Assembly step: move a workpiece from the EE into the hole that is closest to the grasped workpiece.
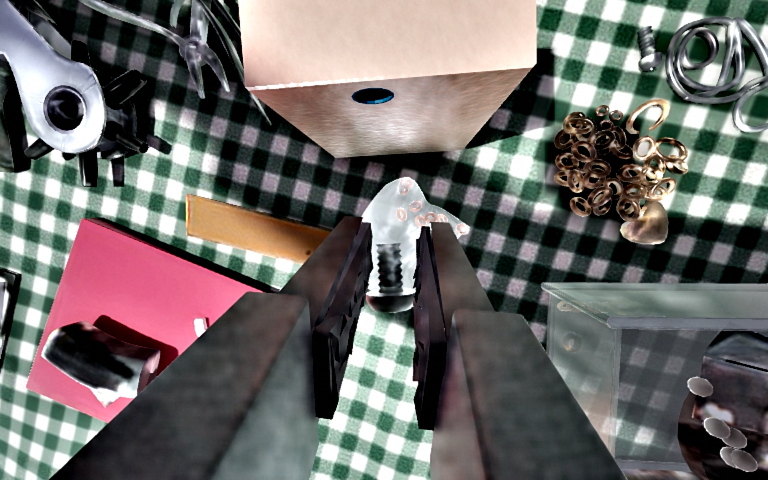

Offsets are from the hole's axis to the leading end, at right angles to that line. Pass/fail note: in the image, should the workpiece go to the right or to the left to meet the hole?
To the left
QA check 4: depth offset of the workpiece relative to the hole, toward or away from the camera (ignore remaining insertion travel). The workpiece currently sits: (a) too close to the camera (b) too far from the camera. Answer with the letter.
b
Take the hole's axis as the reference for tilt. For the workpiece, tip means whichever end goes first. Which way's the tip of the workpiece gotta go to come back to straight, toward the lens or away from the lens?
Toward
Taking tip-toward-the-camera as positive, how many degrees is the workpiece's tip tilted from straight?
-5 degrees
